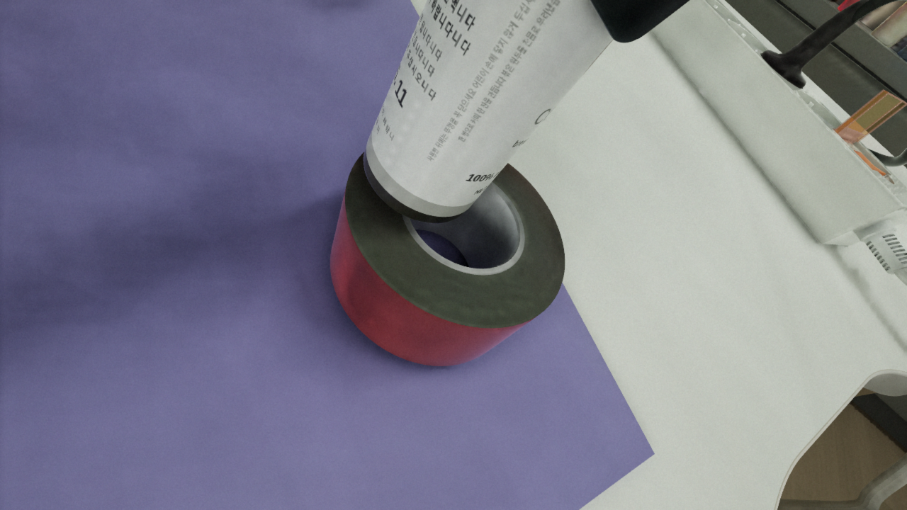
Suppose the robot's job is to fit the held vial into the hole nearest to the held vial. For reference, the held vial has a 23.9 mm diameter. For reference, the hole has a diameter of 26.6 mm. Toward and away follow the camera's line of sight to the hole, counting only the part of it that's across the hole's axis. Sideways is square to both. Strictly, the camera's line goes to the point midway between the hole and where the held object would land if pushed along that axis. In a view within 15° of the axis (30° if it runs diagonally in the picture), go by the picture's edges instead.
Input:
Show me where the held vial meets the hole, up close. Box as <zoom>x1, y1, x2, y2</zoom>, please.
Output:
<zoom>130, 0, 620, 490</zoom>
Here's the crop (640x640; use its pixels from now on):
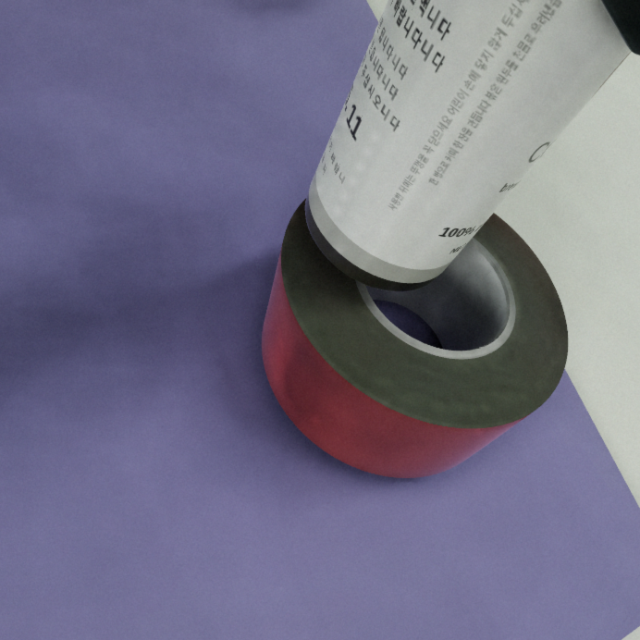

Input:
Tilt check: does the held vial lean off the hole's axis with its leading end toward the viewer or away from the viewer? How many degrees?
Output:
2.2 degrees toward

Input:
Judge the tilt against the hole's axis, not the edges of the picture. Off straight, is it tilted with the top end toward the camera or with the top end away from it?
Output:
Top away
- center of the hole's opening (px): [439, 280]
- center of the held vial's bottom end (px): [375, 234]
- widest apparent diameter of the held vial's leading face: 152 px
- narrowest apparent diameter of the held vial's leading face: 99 px
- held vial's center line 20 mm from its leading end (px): [438, 134]
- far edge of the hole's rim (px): [462, 234]
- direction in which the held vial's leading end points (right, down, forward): [-0.47, 0.49, 0.73]
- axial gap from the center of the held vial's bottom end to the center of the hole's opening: 0.0031 m
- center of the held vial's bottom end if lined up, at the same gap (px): [447, 269]
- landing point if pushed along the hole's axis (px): [369, 246]
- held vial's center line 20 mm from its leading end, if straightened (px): [425, 129]
